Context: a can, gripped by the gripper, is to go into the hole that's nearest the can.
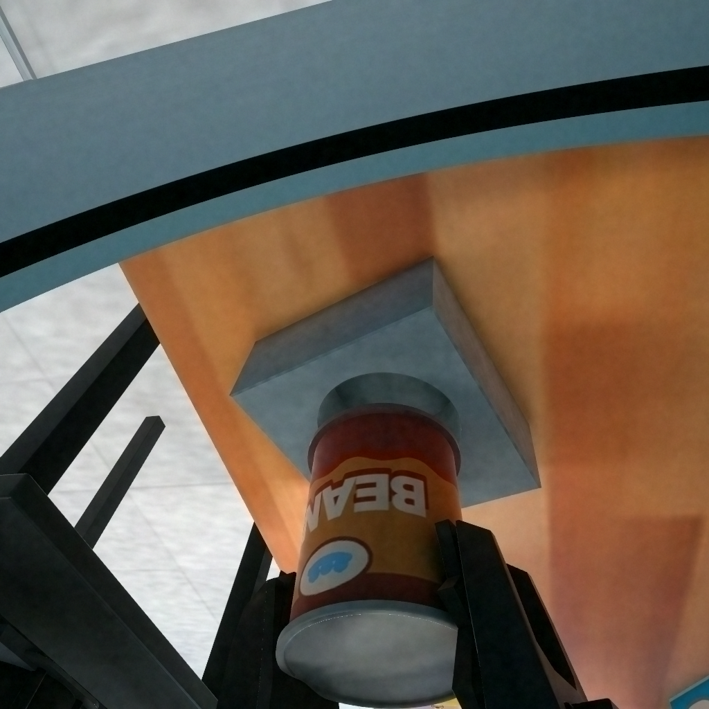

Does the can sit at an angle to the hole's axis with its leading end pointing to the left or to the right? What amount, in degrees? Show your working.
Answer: Leading end at [383, 459]
50 mm back along its center line: [382, 628]
If it were straight, that would be at [364, 627]
The difference has a component of 17.8 px to the right
At about 4.51 px/mm, that's 17.8 / 4.51 = 3.9 mm
Its back end leans asin(3.9 / 50) = 4° that way, so its leading end points to the left
Final answer: 4° left
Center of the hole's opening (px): [388, 429]
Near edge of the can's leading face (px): [389, 402]
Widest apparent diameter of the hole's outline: 144 px
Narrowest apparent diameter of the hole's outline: 104 px
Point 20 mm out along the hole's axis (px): [382, 477]

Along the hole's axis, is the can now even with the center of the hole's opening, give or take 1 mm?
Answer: No
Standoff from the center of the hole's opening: 12.9 mm
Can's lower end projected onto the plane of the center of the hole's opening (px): [386, 429]
